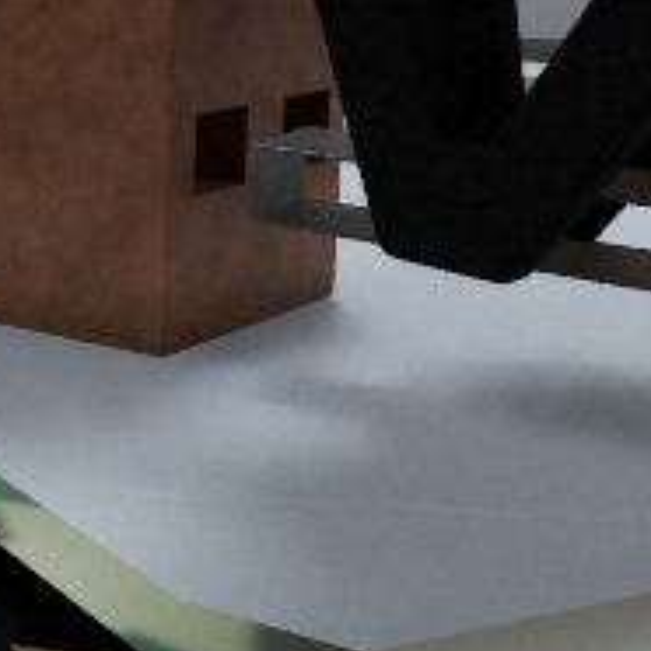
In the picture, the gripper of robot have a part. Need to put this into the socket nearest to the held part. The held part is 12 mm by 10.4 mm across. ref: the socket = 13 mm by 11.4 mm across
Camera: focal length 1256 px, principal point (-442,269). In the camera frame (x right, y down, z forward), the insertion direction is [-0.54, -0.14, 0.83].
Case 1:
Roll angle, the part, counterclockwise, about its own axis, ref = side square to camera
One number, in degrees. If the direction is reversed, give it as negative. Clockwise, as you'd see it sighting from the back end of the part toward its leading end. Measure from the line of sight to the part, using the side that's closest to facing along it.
+17

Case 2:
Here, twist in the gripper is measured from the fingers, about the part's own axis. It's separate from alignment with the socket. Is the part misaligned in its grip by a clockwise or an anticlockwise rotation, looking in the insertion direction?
Anticlockwise

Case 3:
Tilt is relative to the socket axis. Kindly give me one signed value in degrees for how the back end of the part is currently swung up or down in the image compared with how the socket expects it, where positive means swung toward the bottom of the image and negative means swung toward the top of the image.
+4°

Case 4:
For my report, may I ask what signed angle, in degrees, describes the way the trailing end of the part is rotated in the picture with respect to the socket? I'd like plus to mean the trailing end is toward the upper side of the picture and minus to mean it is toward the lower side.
-4°

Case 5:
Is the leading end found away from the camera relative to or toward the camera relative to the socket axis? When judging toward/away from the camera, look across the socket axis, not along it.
Toward

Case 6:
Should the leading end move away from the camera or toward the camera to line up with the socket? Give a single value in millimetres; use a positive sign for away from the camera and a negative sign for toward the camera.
+5

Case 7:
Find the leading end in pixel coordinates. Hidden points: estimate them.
(276,173)

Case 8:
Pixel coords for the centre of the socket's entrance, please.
(221,150)

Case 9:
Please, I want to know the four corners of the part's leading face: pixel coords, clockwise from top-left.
(254,144), (304,125), (297,200), (248,221)

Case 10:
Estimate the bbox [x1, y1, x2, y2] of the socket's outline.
[193, 104, 248, 197]

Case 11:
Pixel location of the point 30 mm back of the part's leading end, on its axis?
(545,213)

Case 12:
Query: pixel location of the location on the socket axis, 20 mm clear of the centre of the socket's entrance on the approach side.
(374,159)

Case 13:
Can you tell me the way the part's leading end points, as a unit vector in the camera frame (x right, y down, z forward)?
[-0.55, -0.21, 0.81]

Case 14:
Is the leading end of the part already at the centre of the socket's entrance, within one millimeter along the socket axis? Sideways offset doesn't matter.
No

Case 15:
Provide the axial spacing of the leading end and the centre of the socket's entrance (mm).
10 mm

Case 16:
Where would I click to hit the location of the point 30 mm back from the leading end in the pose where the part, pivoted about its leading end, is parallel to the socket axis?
(547,193)

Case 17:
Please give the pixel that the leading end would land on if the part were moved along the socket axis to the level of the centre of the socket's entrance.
(200,167)

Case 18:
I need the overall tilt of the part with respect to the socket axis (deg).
4°
